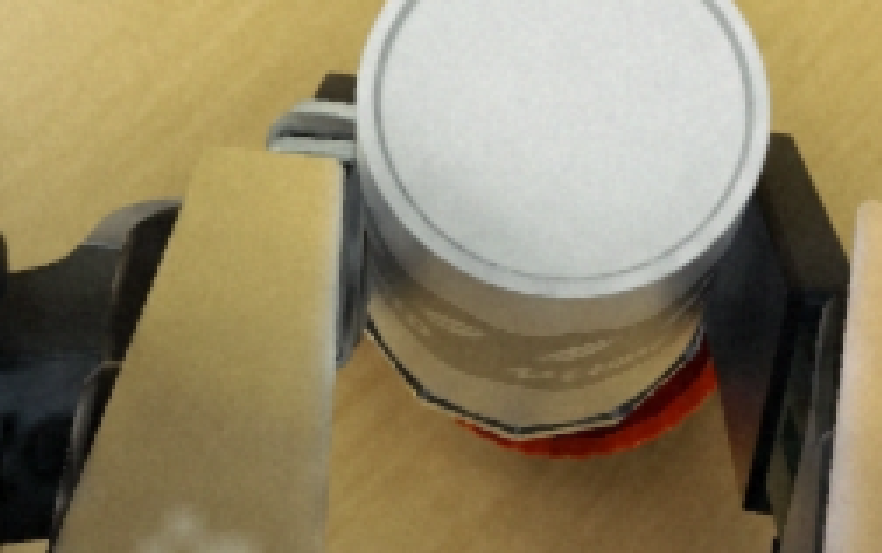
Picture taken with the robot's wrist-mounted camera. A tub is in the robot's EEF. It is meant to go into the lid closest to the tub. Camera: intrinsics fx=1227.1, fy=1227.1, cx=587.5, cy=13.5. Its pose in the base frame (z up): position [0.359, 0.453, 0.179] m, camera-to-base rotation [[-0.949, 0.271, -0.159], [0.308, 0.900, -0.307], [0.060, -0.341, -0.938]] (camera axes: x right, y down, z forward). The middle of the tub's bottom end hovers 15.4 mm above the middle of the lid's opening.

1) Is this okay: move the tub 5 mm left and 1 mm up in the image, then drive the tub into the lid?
Not yet. That move goes the wrong way. Swing the tub's back end 7 degrees down in the image, pivoting on its leading end. Move the tub 5 mm right and 1 mm up in the image. Then slide it straight in.
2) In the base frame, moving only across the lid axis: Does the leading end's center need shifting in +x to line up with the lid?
No
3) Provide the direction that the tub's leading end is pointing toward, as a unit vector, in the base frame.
[0.07, 0.10, -0.99]
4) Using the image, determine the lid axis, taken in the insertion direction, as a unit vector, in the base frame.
[0.00, 0.00, -1.00]
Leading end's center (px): (536, 247)
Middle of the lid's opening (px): (570, 256)
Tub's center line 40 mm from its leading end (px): (559, 129)
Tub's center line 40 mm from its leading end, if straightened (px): (545, 177)
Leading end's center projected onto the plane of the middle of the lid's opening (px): (534, 266)
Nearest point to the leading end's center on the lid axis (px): (575, 237)
